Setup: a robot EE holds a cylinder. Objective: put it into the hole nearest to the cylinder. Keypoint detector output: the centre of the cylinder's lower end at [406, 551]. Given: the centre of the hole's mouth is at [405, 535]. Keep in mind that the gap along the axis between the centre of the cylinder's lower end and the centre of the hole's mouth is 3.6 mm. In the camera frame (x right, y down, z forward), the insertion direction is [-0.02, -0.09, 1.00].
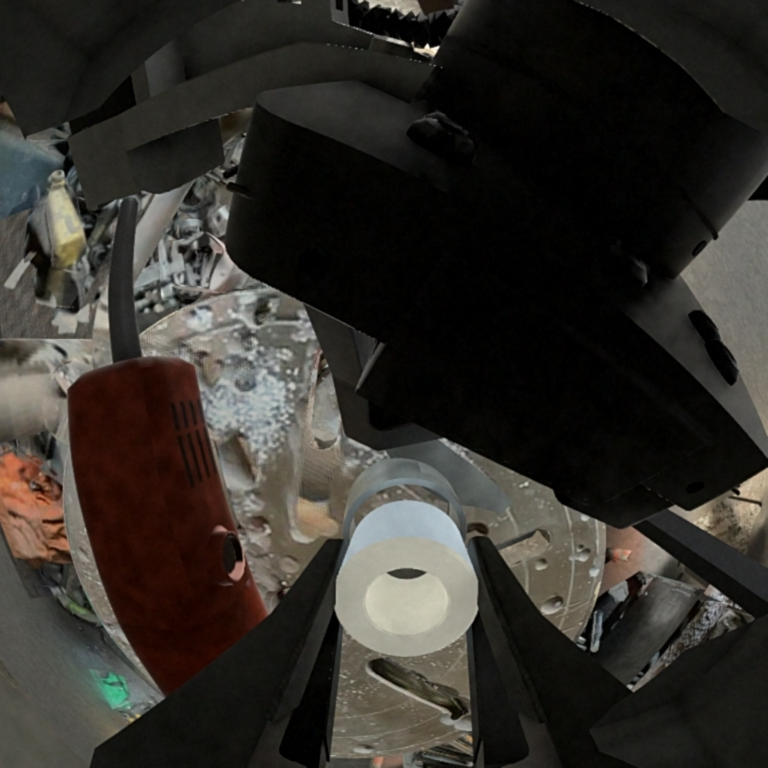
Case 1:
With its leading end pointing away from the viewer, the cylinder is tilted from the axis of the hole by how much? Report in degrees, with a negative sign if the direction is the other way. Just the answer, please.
7

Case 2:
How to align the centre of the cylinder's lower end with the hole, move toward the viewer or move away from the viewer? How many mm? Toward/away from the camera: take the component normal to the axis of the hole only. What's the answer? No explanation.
toward, 3.7 mm
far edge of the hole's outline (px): [412, 579]
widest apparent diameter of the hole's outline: 111 px
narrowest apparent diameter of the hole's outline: 95 px
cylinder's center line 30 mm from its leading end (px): [406, 600]
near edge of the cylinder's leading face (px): [399, 499]
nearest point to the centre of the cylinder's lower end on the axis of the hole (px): [406, 540]
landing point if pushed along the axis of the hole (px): [405, 545]
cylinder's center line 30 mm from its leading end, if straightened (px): [415, 610]
